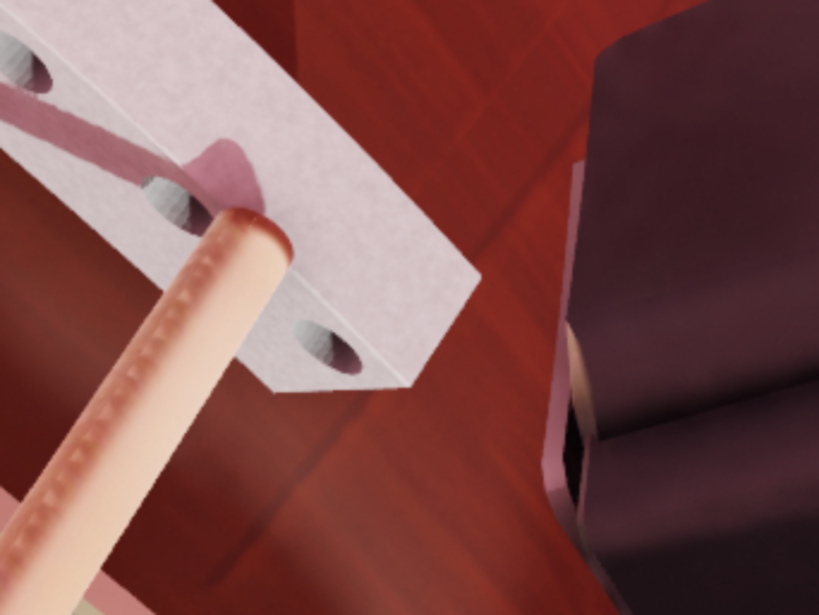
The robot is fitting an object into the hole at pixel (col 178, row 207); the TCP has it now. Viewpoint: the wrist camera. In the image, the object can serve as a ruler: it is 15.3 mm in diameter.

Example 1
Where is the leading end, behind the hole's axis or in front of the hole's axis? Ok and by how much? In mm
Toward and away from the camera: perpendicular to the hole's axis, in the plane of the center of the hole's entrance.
in front, 15.2 mm
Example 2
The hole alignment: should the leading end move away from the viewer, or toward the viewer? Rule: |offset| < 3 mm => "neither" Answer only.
away
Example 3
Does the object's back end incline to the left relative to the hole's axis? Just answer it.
no
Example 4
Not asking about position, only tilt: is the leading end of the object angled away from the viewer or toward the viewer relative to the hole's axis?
away
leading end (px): [254, 239]
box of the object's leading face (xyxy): [215, 207, 294, 270]
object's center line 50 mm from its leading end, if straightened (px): [85, 465]
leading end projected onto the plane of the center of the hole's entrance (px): [262, 228]
